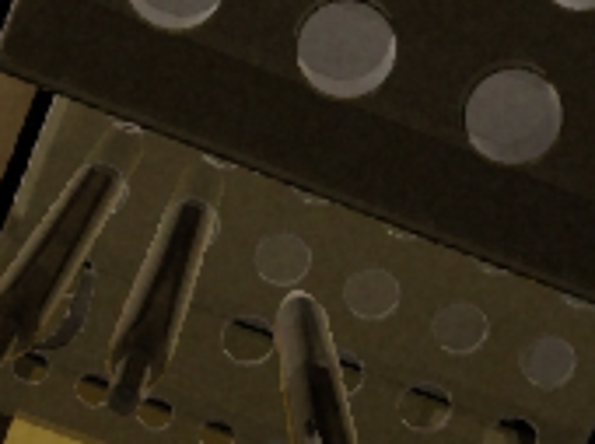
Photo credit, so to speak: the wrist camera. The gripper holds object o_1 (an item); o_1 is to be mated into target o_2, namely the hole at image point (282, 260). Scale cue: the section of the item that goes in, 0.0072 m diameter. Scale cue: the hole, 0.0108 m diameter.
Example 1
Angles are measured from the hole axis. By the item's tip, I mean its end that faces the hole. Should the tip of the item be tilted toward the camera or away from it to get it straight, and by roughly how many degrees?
Toward the camera, 3°

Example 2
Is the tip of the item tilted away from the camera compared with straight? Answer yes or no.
yes

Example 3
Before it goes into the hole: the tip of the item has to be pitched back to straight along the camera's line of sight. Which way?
Toward the lens

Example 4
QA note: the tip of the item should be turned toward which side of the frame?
Right

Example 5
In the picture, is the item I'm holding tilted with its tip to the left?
Yes

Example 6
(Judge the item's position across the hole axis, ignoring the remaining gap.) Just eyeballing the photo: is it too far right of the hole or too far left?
It's too far right.

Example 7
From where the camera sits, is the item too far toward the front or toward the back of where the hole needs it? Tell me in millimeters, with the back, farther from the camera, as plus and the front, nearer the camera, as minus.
+8 mm
